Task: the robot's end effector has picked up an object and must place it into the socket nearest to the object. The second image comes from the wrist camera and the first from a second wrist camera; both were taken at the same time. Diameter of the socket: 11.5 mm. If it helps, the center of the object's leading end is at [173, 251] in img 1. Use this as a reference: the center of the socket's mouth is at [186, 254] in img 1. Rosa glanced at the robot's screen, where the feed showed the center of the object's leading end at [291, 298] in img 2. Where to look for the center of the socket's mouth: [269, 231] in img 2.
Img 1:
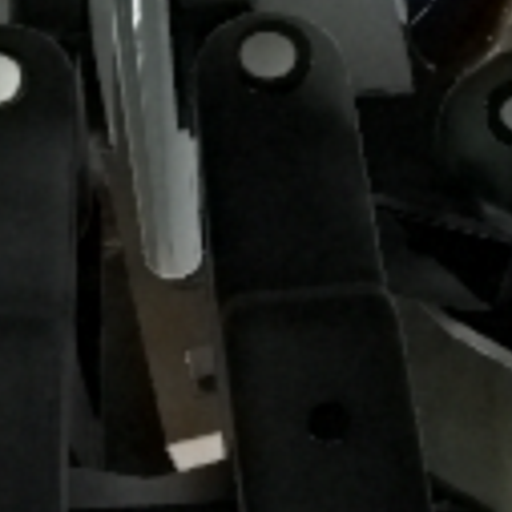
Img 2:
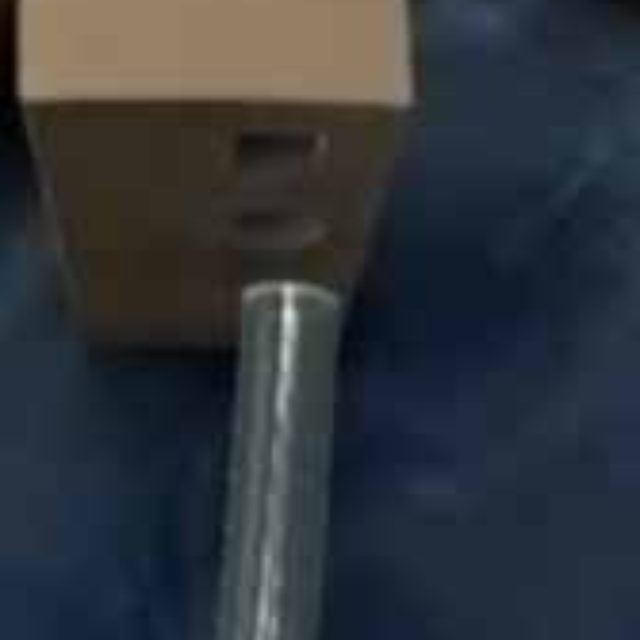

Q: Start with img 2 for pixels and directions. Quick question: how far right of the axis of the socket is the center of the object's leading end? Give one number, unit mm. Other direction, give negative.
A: +2.1
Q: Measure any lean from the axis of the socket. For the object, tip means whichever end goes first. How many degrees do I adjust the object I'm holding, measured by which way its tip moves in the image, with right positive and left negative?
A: -4°
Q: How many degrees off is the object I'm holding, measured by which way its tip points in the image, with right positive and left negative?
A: 4°
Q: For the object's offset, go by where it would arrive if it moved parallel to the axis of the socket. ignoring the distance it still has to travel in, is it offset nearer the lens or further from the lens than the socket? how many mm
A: nearer the lens, 2.2 mm
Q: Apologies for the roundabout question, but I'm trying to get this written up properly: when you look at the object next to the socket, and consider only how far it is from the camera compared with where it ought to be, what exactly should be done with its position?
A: Move it farther from the camera
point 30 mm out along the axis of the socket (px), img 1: [167, 185]
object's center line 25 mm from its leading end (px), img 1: [167, 190]
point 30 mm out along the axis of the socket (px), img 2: [273, 498]
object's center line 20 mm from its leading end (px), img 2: [279, 480]
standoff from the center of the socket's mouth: 8.6 mm
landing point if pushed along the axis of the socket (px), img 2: [289, 223]
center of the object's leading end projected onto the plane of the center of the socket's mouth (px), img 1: [178, 269]
